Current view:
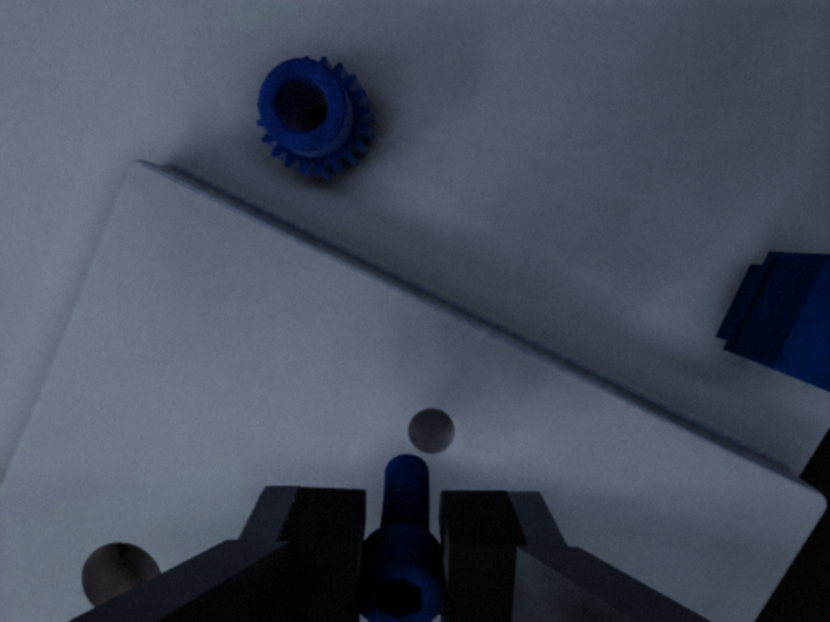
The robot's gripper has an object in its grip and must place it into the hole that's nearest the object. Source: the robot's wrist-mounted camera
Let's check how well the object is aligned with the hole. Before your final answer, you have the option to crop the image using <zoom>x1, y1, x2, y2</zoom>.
<zoom>270, 360, 500, 590</zoom>
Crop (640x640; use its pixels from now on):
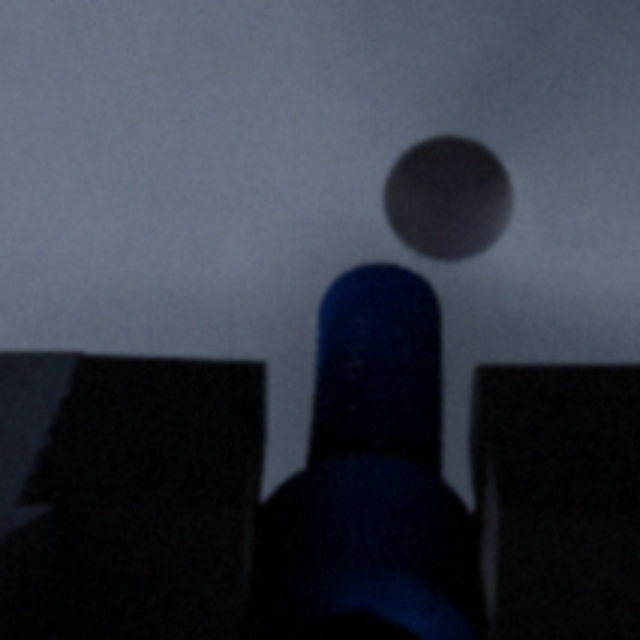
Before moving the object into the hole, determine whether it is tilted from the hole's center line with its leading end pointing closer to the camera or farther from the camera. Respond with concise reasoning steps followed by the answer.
If it were straight, the object would be seen about 23° from end-on
It's seen about 37° from end-on
Its rear end leans 37 - 23 = 14° farther from the camera, so its leading end points closer to the camera
Answer: closer
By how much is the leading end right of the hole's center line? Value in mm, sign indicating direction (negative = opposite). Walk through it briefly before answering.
Leading end at (380, 308), hole at (449, 199)
Gap along the axis ≈ 11.1 mm
Pushed straight in, it lands at (388, 246)
Its miss has a component of 55.9 px left
Scale that way ≈ 14.02 px/mm
Offset = 55.9 / 14.02 = 4.0 mm
Answer: -4.0
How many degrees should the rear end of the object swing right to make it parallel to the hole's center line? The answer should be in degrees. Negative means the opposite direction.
-2
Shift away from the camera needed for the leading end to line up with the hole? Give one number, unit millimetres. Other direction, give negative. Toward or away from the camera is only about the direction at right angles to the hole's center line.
-3.9
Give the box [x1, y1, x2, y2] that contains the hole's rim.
[386, 137, 512, 259]
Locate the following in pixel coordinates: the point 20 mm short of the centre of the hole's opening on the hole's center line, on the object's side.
(445, 310)
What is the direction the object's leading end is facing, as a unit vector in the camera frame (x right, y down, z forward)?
[0.02, -0.37, 0.93]
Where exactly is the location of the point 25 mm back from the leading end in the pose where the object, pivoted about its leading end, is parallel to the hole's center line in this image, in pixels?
(353, 507)
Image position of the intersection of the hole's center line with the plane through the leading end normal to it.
(447, 256)
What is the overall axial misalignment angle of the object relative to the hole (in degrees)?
14°
